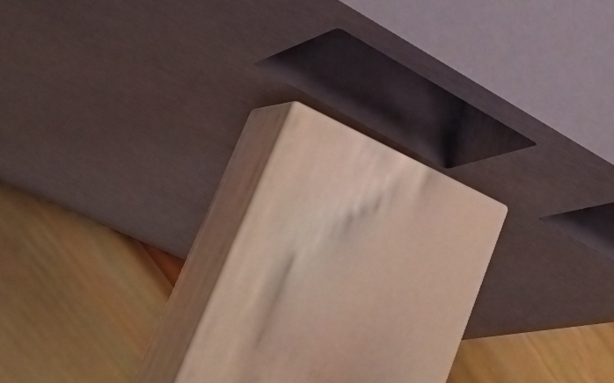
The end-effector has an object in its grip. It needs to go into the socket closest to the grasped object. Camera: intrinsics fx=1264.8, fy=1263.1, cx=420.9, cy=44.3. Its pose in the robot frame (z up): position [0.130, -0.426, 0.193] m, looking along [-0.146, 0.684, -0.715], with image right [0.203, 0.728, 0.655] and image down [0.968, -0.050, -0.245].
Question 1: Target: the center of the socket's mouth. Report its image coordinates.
(397, 104)
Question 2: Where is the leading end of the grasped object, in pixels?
(380, 156)
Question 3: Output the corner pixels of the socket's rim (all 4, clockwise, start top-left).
(251, 64), (338, 27), (539, 144), (446, 169)
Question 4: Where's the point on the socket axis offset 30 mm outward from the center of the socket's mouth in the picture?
(340, 356)
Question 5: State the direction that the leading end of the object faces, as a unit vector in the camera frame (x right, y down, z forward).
[0.36, -0.89, 0.29]
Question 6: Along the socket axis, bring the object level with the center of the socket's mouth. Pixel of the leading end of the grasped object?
(390, 110)
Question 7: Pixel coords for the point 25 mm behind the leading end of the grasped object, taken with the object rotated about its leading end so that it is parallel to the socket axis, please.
(331, 368)
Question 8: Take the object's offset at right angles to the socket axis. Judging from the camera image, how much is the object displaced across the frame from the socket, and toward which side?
1 mm toward the left
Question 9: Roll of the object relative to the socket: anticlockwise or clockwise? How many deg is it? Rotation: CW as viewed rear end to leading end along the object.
anticlockwise, 10.2°
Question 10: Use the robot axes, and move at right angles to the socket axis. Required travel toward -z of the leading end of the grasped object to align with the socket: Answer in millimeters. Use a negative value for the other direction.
-2
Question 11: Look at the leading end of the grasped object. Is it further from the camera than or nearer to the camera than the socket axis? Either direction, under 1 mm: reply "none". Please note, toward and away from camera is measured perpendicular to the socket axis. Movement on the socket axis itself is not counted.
further
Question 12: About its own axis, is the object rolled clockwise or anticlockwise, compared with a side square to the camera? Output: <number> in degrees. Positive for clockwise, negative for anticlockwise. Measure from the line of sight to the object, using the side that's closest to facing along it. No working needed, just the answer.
21.9
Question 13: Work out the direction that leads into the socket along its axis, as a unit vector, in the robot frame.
[-0.86, 0.50, 0.00]
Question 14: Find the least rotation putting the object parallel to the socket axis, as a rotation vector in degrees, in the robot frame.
[-7, -12, 1]
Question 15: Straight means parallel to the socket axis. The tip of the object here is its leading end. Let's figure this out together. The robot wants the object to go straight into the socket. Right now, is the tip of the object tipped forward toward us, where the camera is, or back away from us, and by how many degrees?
Forward toward us, 11.2 degrees.
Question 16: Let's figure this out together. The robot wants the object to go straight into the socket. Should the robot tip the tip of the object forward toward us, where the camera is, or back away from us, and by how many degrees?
Back away from us, 11.2 degrees.
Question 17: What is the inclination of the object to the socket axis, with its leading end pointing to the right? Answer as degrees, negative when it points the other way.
8.8
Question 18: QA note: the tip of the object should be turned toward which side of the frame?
Left
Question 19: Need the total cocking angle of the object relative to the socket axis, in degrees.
14.2°
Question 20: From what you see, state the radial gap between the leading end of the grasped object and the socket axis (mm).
2 mm
